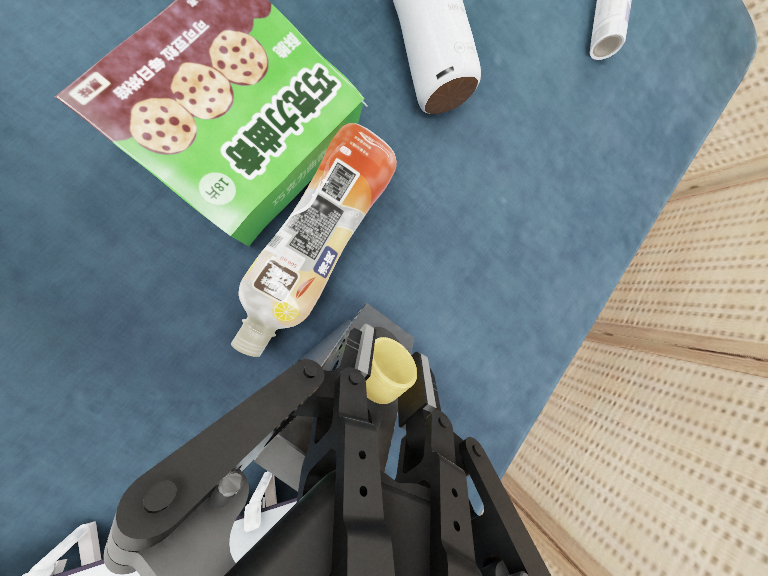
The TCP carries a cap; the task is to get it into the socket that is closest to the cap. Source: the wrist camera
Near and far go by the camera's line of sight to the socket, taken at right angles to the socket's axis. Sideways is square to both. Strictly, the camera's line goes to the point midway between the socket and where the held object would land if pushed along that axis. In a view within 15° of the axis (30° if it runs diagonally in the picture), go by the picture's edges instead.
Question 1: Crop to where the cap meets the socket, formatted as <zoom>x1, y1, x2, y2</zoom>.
<zoom>300, 330, 450, 480</zoom>
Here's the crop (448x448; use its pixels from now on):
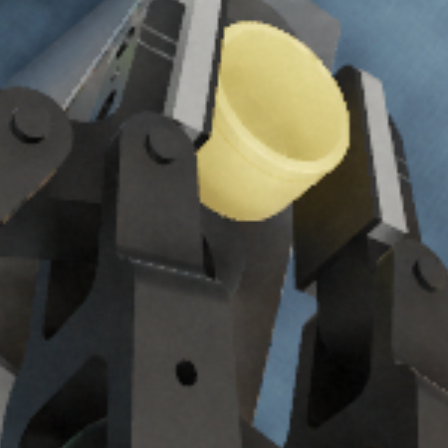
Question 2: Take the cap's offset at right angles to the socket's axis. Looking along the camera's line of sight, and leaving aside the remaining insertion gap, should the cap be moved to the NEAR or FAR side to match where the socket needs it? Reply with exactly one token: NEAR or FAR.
NEAR
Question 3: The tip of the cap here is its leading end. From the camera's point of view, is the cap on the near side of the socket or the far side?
The far side.
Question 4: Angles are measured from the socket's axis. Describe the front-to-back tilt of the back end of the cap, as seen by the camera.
Leaning toward the camera
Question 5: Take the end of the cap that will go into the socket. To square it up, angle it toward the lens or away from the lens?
Toward the lens
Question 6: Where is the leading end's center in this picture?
(227, 145)
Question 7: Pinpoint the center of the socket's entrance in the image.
(177, 231)
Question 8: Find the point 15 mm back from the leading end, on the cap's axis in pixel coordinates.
(270, 102)
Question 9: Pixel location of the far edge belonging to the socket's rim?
(218, 188)
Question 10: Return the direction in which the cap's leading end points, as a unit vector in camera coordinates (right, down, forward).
[-0.54, 0.69, 0.48]
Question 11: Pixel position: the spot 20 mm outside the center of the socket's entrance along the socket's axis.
(233, 175)
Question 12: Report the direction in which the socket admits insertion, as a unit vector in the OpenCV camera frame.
[-0.55, 0.71, 0.43]
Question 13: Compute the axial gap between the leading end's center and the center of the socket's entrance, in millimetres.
20 mm
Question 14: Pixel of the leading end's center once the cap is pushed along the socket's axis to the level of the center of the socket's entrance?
(175, 199)
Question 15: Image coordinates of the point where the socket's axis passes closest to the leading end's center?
(231, 177)
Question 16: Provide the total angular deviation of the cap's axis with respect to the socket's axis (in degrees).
3°
